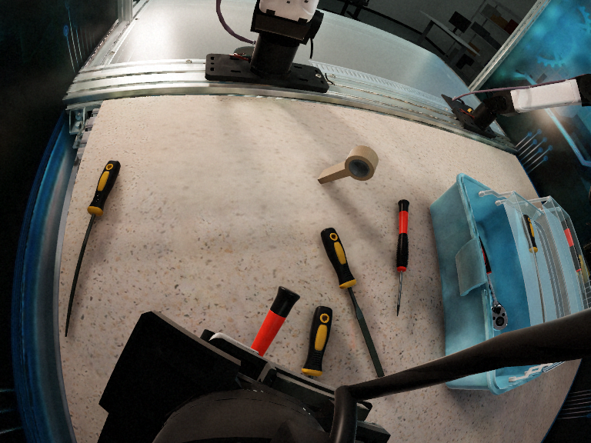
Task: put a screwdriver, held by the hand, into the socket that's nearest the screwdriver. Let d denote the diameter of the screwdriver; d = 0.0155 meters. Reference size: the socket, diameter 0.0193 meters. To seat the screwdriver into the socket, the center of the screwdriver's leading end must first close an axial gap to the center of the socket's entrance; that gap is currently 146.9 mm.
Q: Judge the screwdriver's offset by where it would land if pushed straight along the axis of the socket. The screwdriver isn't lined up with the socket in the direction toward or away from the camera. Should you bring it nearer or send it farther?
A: Farther
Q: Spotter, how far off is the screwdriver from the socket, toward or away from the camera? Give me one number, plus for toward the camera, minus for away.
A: +11.4 mm
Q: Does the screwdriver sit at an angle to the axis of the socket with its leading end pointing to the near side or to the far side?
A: near side
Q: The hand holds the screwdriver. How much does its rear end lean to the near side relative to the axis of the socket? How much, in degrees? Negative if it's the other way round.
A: -23
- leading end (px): [290, 290]
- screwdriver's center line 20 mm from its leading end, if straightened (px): [275, 316]
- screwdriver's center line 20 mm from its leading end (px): [276, 317]
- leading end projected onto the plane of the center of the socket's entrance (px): [359, 158]
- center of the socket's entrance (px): [359, 168]
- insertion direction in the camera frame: [0.44, -0.71, 0.55]
